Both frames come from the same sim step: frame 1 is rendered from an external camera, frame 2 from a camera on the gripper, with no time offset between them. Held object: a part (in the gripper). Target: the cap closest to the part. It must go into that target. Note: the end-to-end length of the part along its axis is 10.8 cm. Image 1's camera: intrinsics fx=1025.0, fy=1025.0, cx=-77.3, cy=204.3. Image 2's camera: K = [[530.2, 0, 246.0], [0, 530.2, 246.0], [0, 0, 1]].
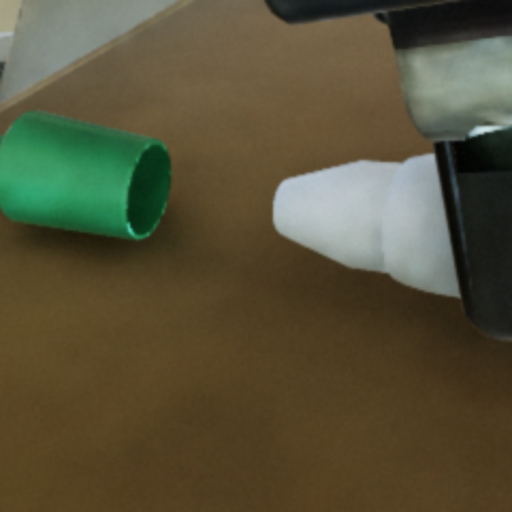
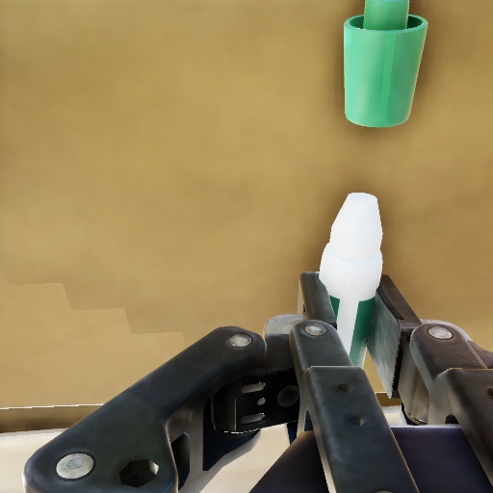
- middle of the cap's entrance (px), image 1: x=148, y=190
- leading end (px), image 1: x=286, y=206
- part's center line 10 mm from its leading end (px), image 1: x=357, y=214
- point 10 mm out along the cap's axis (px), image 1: x=209, y=202
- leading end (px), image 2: x=362, y=197
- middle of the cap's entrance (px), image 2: x=376, y=115
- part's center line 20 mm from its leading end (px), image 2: x=351, y=260
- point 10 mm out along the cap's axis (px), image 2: x=373, y=151
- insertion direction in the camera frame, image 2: [-0.05, -0.82, -0.57]
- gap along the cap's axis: 22.6 mm
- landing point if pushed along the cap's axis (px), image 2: x=368, y=120
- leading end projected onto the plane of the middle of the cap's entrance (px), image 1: x=141, y=178
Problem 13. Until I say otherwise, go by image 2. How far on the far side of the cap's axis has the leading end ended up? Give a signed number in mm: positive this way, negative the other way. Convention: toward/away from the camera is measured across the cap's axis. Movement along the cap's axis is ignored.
-3.4
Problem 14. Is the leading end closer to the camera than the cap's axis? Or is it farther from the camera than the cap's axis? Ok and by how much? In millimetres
3.4 mm closer
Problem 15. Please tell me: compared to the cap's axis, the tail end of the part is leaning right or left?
left
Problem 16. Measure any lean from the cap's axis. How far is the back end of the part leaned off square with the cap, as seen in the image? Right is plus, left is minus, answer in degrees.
-4°
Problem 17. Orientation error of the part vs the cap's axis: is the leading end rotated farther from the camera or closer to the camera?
farther
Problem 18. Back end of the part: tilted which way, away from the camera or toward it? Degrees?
Toward the camera, 9°
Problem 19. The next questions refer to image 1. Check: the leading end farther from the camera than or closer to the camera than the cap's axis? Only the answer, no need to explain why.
closer
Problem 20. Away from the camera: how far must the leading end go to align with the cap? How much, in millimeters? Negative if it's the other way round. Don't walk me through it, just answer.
3.6
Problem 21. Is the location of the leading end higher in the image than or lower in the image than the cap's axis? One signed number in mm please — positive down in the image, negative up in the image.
-1.5
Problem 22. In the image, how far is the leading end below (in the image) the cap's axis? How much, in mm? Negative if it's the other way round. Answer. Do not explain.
-1.5
